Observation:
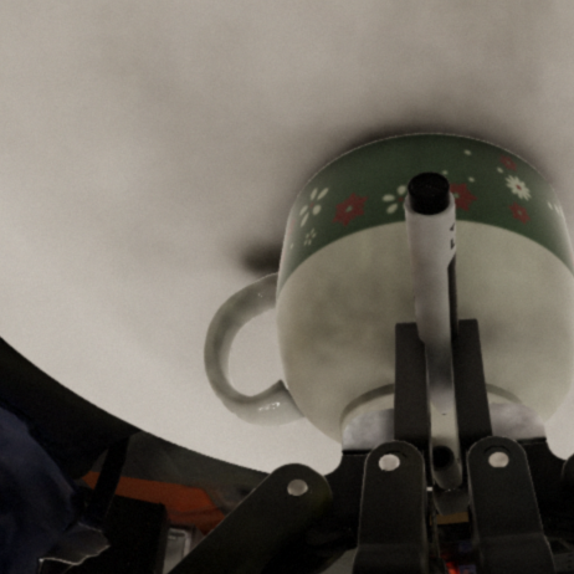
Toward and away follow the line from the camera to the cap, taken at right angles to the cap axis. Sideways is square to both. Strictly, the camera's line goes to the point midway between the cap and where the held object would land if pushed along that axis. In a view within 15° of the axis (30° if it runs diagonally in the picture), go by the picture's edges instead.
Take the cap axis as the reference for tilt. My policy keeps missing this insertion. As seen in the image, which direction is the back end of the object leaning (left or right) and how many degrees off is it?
Right, 9 degrees

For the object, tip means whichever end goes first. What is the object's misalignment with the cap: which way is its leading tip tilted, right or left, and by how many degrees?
Left, 9 degrees

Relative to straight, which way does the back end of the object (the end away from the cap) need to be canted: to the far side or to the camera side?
Far side

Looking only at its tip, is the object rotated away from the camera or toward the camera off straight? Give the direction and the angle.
Away from the camera, 4°

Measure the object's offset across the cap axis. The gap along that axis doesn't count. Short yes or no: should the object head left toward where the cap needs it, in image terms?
Yes

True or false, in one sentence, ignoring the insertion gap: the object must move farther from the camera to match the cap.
True, it must move farther from the camera.

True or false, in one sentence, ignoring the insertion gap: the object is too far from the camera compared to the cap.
False, it is not too far from the camera.

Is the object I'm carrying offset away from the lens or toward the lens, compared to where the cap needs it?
It's offset toward the lens.
